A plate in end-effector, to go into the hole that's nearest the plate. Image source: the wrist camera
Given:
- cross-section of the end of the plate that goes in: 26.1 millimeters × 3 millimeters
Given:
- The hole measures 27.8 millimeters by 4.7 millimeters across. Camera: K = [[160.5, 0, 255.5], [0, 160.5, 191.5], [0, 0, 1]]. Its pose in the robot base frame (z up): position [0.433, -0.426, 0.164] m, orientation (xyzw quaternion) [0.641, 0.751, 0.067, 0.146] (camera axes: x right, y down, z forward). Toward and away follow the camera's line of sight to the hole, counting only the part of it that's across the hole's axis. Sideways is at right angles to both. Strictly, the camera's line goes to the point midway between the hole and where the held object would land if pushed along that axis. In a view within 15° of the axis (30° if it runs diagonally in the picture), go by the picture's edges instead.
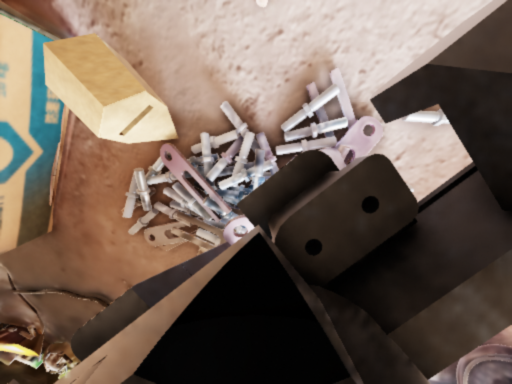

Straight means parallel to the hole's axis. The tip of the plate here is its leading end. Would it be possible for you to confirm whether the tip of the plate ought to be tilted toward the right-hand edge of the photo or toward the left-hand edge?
It ought to be tilted toward the right-hand edge.
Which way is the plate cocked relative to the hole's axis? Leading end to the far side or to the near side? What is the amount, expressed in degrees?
near side, 14 degrees
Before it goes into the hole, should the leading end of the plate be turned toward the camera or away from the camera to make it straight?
away
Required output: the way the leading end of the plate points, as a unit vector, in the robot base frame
[-0.69, -0.68, 0.24]
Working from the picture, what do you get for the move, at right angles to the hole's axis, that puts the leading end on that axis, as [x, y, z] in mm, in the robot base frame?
[5.5, -4.8, -11.3]
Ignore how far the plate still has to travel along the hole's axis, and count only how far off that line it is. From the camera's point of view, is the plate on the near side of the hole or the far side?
The near side.
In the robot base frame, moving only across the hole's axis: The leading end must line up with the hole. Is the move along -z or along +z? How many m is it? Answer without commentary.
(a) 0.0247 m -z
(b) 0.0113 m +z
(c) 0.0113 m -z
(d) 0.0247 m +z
c
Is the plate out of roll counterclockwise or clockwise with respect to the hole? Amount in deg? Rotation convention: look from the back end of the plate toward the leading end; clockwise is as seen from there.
counterclockwise, 9 degrees
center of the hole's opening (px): (136, 120)
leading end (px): (230, 220)
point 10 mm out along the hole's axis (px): (147, 133)
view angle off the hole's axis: 59 degrees
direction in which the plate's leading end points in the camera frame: [-0.61, -0.70, -0.38]
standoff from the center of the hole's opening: 0.0884 m
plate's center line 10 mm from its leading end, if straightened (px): (240, 231)
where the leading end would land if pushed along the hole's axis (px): (126, 108)
